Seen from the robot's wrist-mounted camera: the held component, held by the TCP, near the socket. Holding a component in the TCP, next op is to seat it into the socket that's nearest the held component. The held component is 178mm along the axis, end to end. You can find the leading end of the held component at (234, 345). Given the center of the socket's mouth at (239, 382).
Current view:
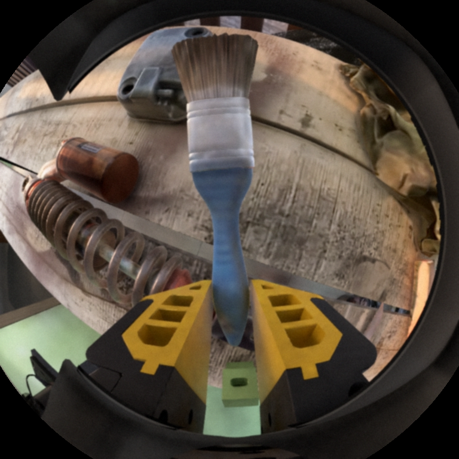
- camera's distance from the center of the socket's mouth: 15.7 cm
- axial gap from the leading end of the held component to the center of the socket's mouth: 41.7 mm
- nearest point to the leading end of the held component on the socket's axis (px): (236, 354)
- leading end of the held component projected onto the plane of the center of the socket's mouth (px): (238, 373)
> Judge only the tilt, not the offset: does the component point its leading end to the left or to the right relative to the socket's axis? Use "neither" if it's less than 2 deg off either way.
neither
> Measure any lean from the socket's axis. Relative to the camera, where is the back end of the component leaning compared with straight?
Away from the camera
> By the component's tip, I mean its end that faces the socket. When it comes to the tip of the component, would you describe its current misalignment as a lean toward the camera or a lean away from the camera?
Toward
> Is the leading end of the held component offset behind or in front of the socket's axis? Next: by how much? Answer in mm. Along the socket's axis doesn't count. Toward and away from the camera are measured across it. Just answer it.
8.0 mm behind
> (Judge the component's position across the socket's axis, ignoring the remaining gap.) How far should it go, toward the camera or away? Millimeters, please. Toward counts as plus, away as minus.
+8.0 mm
